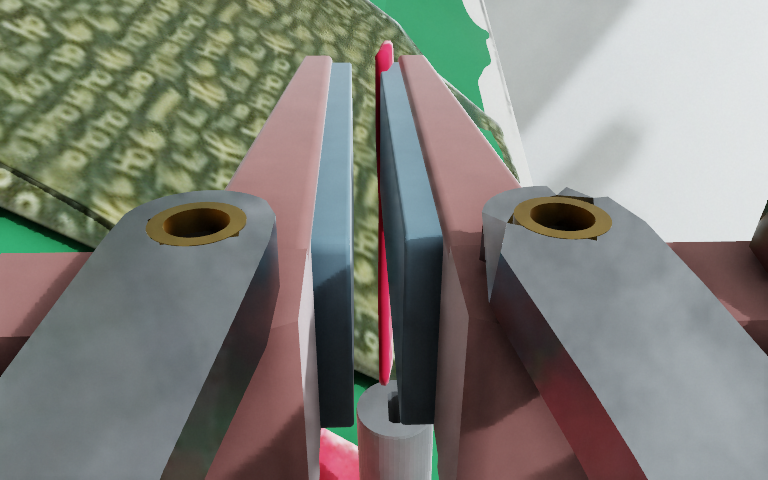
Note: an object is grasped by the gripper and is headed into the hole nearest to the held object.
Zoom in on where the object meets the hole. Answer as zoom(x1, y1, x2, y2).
zoom(230, 160, 490, 420)
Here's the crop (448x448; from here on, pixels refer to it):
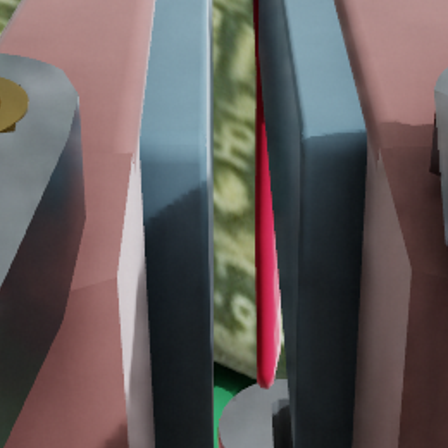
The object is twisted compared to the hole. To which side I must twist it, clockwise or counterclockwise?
Counterclockwise
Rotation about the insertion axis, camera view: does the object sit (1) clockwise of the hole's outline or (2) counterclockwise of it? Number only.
1
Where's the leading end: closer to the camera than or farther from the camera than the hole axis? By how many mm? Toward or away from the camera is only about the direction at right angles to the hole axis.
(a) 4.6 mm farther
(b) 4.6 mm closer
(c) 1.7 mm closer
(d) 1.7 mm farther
a
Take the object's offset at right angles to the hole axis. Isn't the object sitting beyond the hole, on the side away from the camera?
Yes
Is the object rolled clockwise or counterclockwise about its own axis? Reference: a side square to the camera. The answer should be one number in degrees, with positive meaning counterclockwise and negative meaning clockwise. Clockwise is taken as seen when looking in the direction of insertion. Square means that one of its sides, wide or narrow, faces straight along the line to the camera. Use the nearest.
-10
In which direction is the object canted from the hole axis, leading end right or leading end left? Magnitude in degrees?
1° left
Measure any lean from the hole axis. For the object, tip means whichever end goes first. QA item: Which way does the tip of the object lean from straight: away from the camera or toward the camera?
The tip leans 6° toward the camera.
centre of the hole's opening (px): (284, 425)
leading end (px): (268, 373)
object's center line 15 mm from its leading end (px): (269, 258)
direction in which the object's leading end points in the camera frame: [0.00, 0.90, 0.44]
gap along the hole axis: 3.3 mm
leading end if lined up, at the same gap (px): (284, 403)
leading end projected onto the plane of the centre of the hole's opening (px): (269, 395)
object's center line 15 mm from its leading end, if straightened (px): (267, 267)
